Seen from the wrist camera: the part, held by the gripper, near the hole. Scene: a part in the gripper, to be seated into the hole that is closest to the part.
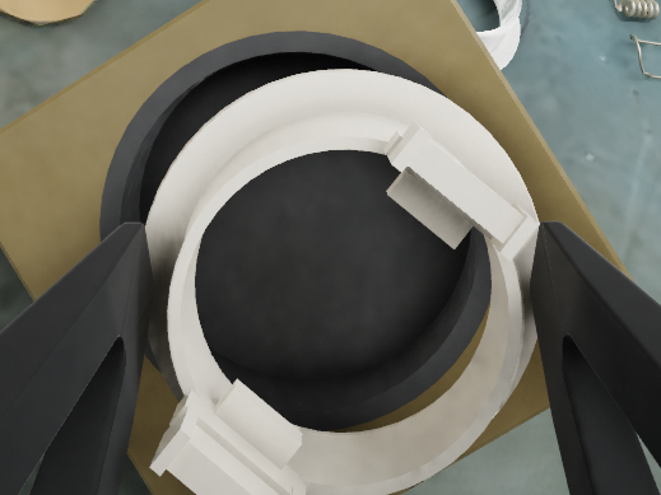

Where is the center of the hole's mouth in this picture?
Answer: (297, 232)
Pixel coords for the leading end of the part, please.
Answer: (342, 271)
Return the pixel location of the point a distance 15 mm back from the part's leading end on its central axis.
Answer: (344, 306)
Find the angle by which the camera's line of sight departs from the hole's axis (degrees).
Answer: 19.7
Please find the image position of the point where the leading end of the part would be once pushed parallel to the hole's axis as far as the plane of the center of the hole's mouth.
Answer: (346, 239)
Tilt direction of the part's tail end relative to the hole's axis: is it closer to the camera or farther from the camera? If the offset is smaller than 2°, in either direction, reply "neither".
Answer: closer
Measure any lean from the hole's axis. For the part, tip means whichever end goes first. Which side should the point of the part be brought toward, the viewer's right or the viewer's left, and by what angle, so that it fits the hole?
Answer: The viewer's right, 2.7°
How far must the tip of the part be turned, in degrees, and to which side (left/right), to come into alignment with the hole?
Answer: 2.7 degrees, right
